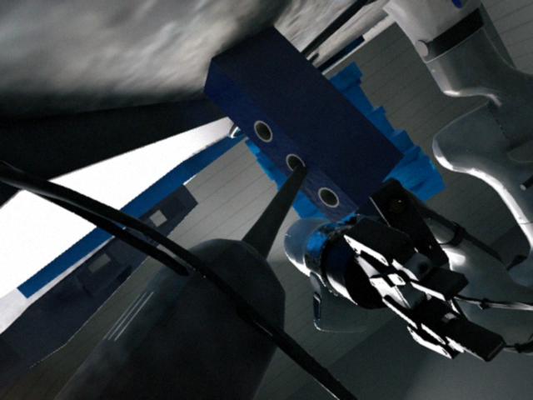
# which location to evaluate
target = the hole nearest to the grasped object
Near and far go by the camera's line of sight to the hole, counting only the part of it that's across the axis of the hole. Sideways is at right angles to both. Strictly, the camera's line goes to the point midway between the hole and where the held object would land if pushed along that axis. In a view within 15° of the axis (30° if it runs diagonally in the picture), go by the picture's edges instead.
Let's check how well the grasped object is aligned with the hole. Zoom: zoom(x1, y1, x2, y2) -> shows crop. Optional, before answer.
zoom(260, 130, 360, 230)
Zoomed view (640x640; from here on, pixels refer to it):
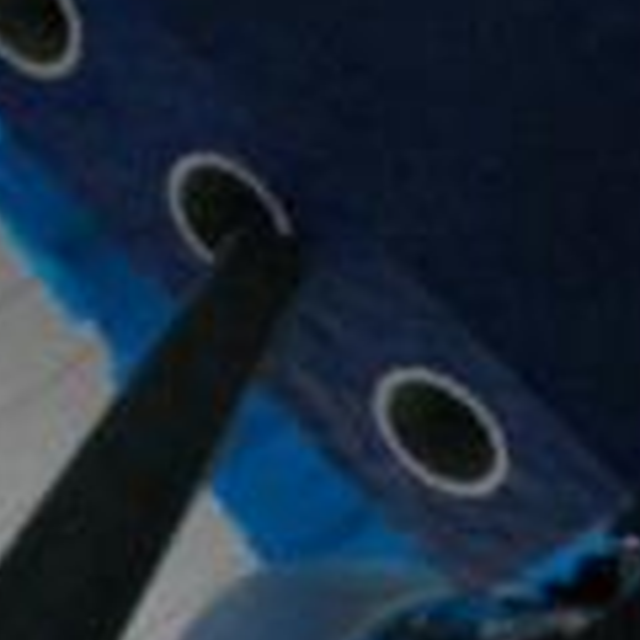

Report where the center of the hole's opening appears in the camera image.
(229, 219)

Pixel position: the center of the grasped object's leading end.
(266, 258)

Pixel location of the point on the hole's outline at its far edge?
(200, 246)

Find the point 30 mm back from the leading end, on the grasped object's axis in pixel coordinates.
(121, 498)

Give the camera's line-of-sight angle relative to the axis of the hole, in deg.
53 degrees

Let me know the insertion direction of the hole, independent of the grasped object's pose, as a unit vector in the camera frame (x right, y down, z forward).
[0.64, -0.59, 0.49]

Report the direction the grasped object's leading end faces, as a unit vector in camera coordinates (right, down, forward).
[0.43, -0.66, 0.61]

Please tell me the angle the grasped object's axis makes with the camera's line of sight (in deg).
45 degrees

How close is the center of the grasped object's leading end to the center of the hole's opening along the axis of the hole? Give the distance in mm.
3.6 mm

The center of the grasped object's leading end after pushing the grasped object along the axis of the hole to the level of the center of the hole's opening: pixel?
(291, 235)

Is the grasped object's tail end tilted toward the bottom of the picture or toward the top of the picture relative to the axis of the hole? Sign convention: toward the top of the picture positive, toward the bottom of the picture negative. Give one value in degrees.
-11

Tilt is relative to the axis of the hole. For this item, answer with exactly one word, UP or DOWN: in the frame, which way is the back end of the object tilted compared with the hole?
DOWN

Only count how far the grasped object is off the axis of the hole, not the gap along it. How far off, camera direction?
5.0 mm too close to the camera.

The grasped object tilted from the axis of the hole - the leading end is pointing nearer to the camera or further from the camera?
further

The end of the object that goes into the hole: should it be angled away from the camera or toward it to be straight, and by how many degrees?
Toward the camera, 9°

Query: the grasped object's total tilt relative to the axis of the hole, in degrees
15 degrees
